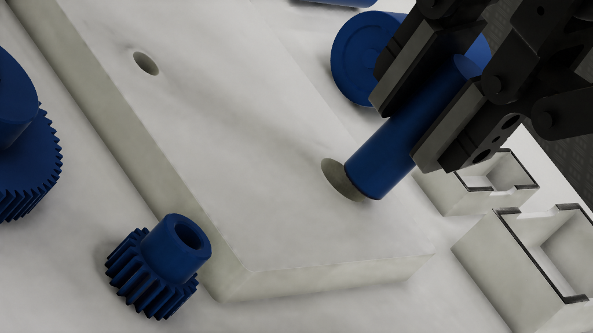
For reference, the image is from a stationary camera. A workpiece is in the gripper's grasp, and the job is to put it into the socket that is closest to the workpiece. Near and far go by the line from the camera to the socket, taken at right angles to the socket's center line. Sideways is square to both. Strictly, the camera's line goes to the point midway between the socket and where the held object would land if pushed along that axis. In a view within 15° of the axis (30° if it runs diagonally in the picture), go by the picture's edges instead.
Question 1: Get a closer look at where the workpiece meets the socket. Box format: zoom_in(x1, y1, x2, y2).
zoom_in(250, 0, 480, 230)
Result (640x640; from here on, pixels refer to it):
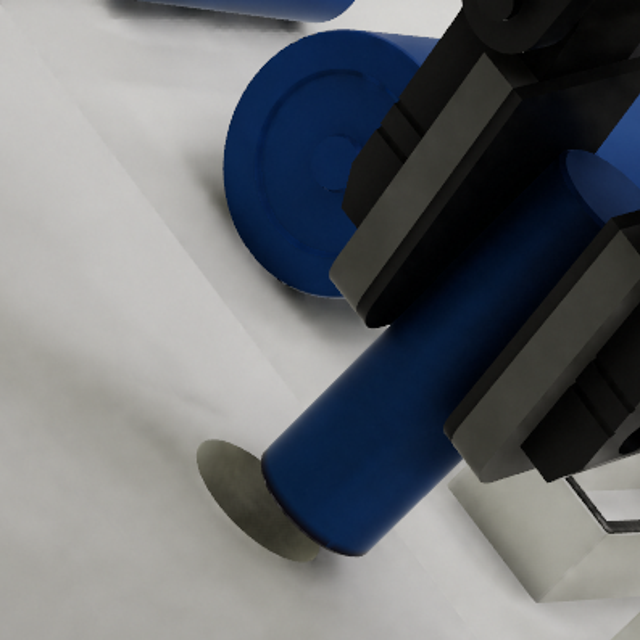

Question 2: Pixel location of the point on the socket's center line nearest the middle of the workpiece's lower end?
(283, 475)

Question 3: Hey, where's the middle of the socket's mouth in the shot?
(258, 499)

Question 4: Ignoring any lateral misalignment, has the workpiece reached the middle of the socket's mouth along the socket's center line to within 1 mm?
no

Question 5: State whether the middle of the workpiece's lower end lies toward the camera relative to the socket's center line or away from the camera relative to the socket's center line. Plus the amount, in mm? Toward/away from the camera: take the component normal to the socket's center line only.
0 mm

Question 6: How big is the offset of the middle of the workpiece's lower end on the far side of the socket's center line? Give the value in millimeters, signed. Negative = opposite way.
0

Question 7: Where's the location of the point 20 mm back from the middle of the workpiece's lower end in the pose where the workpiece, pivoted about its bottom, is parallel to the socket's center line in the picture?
(436, 382)

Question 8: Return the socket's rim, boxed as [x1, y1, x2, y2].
[197, 439, 319, 560]

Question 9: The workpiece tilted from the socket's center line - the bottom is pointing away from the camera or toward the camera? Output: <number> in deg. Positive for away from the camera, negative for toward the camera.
1

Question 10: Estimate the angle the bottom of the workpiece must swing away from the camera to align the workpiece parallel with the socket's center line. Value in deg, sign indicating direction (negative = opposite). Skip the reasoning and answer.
-1

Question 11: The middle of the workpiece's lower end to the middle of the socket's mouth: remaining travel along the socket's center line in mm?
4 mm

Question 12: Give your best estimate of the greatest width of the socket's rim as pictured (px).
158

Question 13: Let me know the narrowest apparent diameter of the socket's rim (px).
64

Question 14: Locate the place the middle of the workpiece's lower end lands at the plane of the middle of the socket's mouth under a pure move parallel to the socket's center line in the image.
(288, 528)

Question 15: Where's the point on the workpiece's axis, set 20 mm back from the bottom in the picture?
(435, 383)

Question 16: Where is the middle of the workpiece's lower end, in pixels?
(313, 504)
